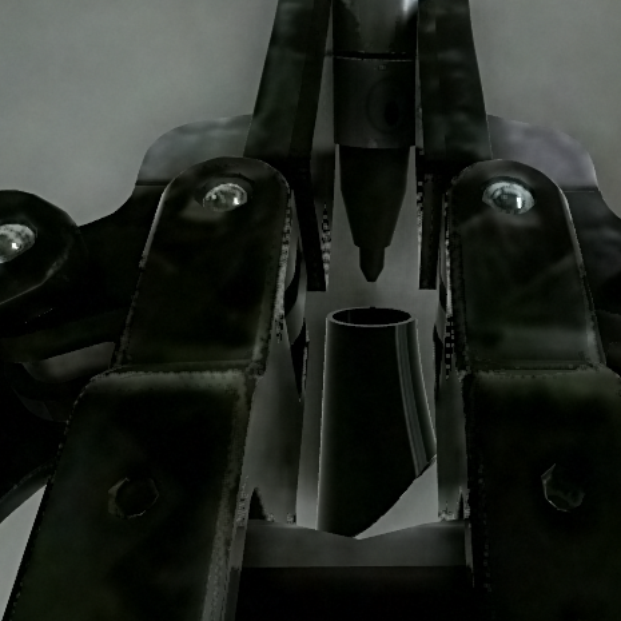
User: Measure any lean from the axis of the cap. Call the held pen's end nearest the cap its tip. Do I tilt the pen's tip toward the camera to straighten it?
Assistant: Yes.
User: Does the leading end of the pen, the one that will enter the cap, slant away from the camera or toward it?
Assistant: away
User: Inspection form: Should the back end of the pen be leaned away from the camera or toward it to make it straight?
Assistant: The back end should be leaned 13° away from the camera.
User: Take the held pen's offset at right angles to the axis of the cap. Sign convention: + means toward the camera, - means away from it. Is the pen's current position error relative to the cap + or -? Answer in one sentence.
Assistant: The error is +.
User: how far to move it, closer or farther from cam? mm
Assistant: farther, 7.5 mm
